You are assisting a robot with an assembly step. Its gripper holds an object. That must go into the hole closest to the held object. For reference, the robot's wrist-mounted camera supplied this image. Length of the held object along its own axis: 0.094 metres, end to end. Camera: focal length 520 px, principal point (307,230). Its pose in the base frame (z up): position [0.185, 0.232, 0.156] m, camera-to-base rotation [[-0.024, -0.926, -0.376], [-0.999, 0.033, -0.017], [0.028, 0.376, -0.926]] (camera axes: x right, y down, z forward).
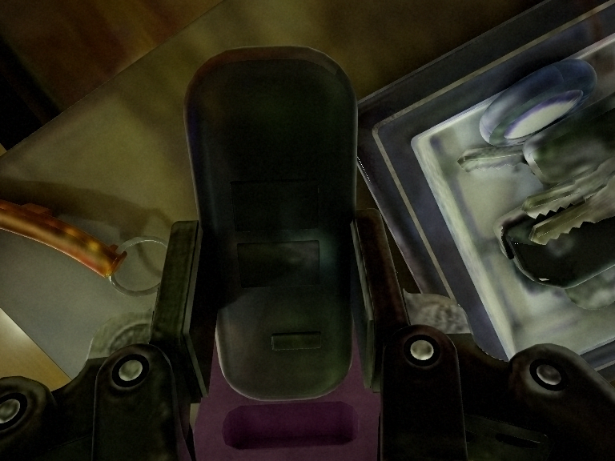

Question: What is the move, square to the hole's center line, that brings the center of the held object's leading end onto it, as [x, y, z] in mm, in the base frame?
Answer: [0.0, -0.1, -4.5]
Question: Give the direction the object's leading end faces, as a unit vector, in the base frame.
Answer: [-0.99, -0.01, -0.12]
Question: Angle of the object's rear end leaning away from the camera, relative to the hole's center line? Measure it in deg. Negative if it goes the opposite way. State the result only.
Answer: -7
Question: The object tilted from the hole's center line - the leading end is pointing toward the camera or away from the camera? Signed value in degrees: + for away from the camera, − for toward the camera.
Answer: 7
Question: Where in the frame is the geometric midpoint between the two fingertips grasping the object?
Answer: (279,242)
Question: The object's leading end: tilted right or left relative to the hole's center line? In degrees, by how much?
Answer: Right, 1 deg
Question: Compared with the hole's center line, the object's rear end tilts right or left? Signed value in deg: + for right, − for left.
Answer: -1
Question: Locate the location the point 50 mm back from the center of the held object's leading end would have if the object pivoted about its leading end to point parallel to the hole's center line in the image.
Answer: (281,228)
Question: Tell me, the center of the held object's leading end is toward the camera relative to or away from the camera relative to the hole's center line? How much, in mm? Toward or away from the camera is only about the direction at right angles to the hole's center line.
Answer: Toward, 4.5 mm
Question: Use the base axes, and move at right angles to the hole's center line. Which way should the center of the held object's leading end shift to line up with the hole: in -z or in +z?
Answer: -z
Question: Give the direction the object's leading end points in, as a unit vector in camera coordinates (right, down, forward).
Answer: [0.03, 0.88, 0.48]
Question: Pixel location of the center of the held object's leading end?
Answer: (288,391)
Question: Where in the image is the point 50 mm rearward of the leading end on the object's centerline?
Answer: (278,238)
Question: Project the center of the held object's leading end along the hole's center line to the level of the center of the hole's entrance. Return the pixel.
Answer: (290,435)
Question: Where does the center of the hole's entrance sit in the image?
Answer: (291,424)
